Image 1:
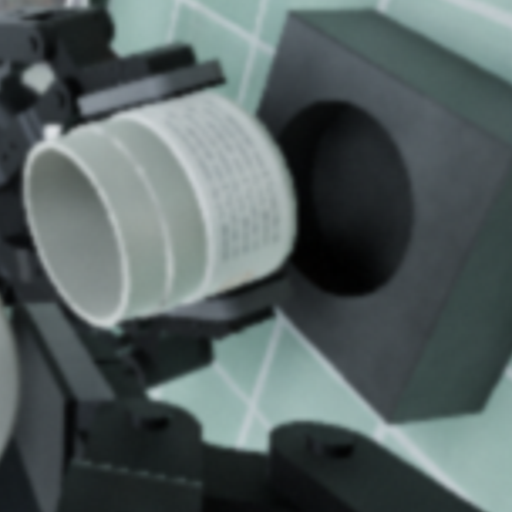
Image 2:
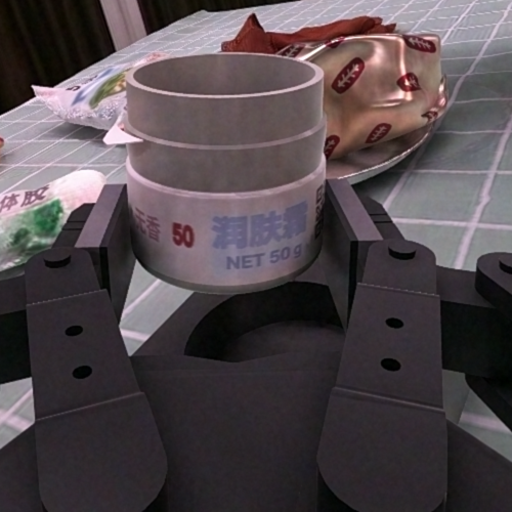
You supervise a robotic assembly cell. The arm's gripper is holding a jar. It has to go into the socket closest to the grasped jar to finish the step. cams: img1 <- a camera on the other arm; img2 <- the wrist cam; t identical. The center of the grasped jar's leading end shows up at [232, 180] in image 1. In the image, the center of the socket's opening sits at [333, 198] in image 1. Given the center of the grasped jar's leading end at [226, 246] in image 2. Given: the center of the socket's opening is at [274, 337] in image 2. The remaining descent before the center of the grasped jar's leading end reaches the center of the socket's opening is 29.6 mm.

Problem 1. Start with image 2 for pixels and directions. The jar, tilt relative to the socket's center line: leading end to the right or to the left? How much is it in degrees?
Left, 13 degrees
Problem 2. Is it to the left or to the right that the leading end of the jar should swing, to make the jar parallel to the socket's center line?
Right
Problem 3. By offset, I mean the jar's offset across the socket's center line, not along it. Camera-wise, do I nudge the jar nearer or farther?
nearer
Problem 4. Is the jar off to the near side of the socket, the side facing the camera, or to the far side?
far
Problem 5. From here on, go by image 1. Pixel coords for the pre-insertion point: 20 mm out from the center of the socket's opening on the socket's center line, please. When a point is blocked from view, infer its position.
[265, 202]
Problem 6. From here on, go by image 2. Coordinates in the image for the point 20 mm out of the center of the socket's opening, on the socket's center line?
[258, 274]
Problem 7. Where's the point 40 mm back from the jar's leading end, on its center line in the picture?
[224, 96]
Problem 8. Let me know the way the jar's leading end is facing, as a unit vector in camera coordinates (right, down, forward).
[0.02, 0.95, 0.30]
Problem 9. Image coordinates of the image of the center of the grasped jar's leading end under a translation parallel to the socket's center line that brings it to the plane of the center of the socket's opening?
[252, 340]
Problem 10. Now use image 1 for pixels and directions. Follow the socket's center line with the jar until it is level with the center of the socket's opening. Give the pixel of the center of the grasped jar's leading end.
[333, 173]
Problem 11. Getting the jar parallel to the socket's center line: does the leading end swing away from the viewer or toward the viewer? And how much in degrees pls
0 degrees
